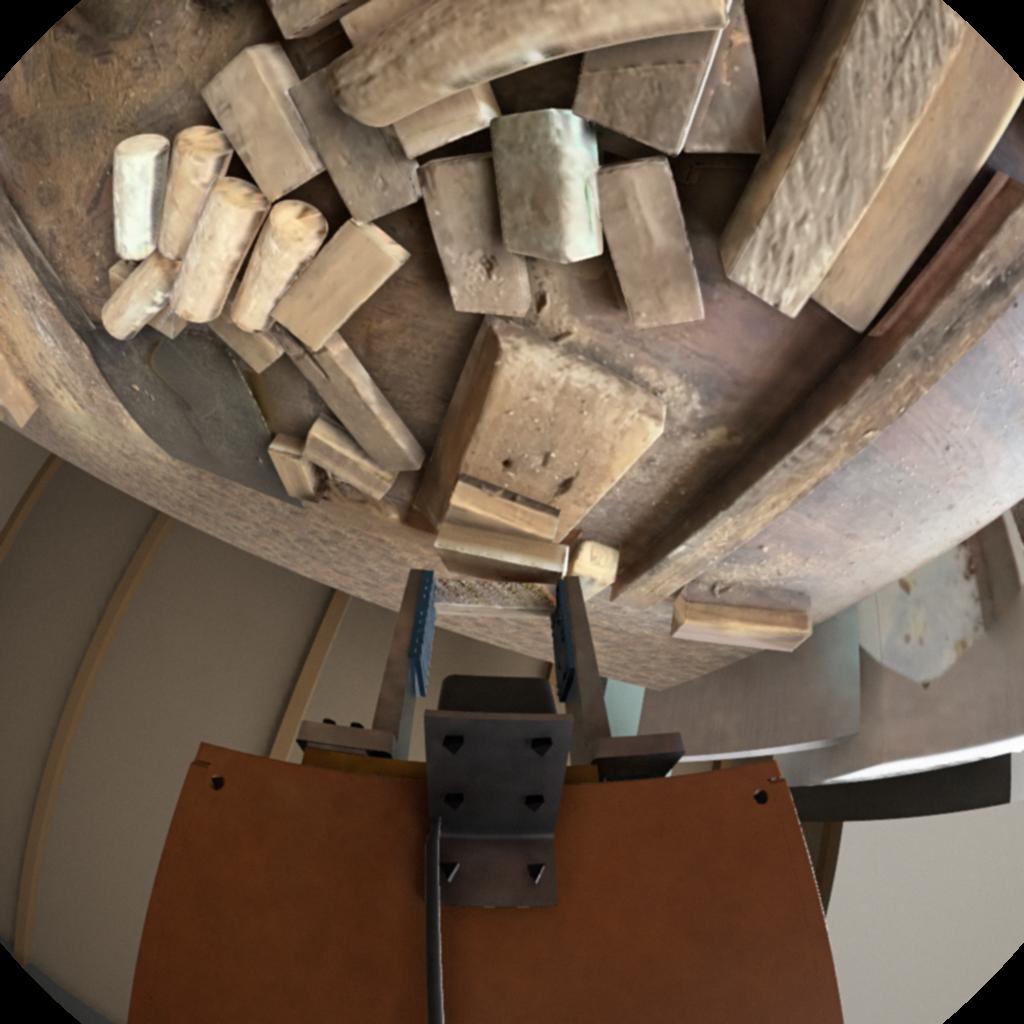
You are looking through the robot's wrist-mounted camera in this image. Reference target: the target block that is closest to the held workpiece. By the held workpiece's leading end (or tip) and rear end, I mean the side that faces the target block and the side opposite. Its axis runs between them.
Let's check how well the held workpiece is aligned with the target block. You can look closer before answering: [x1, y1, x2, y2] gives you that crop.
[410, 390, 680, 660]
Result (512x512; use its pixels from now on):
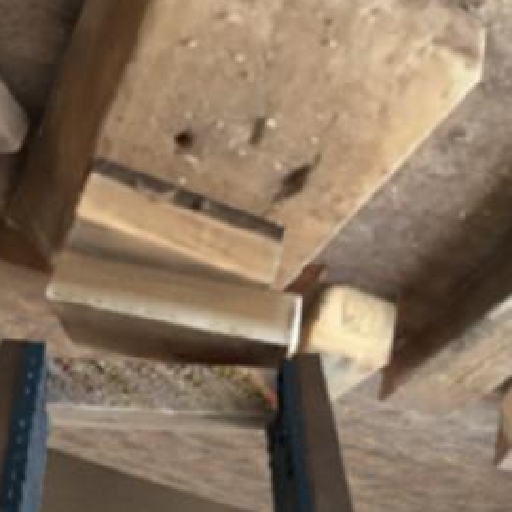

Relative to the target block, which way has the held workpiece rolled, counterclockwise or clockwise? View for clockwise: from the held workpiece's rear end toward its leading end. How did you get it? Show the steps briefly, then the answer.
Across its leading end, its midline runs from [47, 366] to [269, 379]
Matched to the target block, that would run from [51, 371] to [269, 374]
So it's rolled about 10° clockwise
Answer: clockwise

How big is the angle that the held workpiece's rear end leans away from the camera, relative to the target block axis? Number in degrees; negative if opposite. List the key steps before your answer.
Leading end at [158, 373]
10 mm back along its center line: [155, 420]
If it were straight, that would be at [145, 416]
The difference has a component of 2.7 px farther from the camera
At about 1.6 px/mm, that's 2.7 / 1.6 = 1.7 mm
Its rear end leans asin(1.7 / 10) = 10° that way, so its leading end points closer to the camera
Answer: 10

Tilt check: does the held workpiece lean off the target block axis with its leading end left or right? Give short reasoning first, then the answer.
Leading end at [158, 373]
10 mm back along its center line: [155, 420]
If it were straight, that would be at [145, 416]
The difference has a component of 11.4 px right
At about 4.81 px/mm, that's 11.4 / 4.81 = 2.4 mm
Its rear end leans asin(2.4 / 10) = 14° that way, so its leading end points left
Answer: left

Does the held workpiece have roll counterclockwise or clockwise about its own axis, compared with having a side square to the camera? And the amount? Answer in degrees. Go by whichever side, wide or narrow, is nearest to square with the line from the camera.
0°

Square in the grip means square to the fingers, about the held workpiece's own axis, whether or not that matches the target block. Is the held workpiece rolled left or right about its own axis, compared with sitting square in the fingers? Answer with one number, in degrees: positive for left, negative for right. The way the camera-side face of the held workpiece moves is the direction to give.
1
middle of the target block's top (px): [167, 345]
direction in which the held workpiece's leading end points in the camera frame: [0.04, -0.93, 0.37]
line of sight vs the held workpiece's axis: 78°
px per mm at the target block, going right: 4.6
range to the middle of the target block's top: 19.0 cm
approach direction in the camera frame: [0.25, -0.81, 0.53]
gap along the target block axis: 7.5 mm
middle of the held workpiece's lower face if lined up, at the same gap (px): [158, 375]
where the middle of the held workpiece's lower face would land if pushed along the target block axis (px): [167, 343]
